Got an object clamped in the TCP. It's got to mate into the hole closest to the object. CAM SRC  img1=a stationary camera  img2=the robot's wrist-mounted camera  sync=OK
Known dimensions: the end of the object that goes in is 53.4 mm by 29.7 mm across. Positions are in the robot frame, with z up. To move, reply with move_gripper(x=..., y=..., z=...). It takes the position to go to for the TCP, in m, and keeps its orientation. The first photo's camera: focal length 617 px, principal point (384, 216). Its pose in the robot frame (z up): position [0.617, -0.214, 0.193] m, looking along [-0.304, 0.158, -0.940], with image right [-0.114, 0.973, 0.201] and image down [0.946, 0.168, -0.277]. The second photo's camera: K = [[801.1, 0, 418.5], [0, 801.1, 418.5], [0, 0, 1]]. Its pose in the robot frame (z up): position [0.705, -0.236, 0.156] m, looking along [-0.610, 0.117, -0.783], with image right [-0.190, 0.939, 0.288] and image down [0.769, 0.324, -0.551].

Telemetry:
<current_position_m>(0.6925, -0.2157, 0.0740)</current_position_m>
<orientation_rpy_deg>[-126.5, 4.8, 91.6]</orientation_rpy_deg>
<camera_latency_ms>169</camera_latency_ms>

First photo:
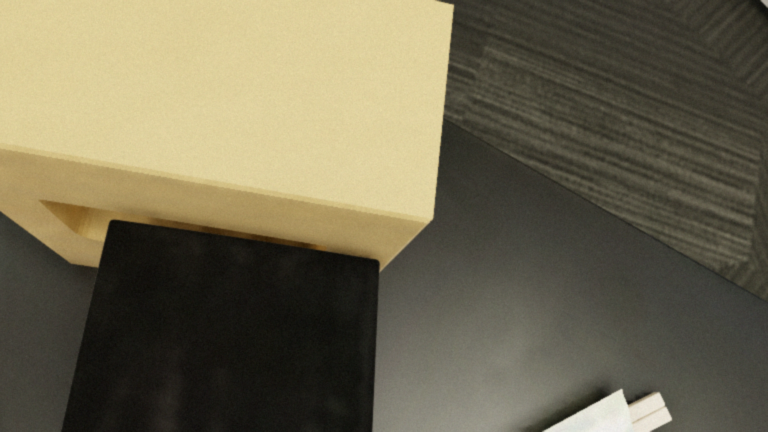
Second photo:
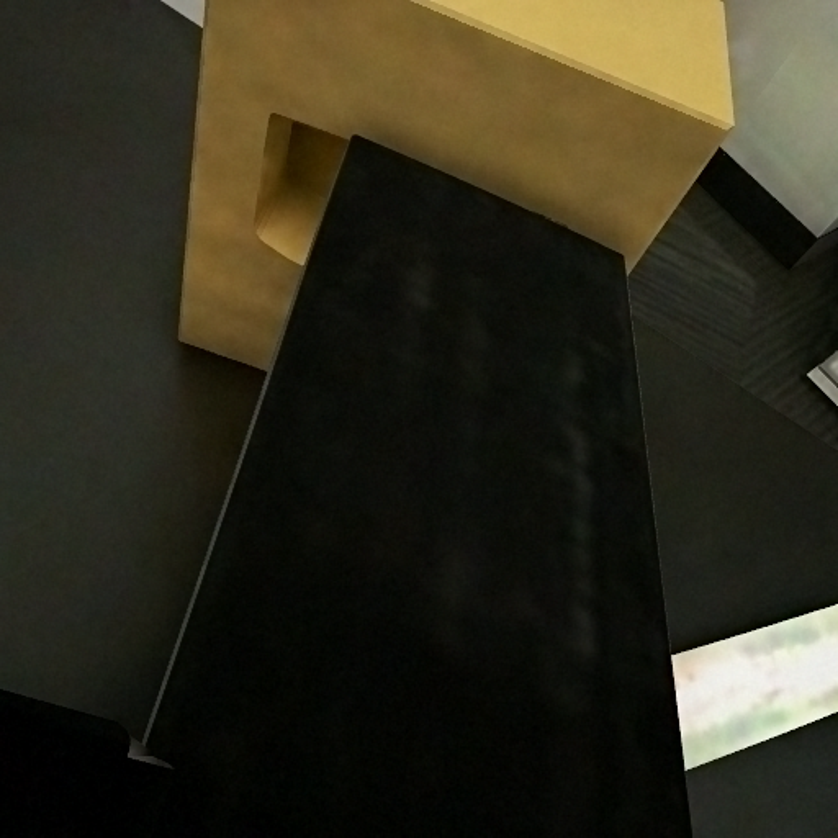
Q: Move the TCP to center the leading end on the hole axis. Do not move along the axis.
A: move_gripper(x=0.6925, y=-0.2275, z=0.0709)
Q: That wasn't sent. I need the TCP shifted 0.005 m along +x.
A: move_gripper(x=0.6975, y=-0.2157, z=0.0740)
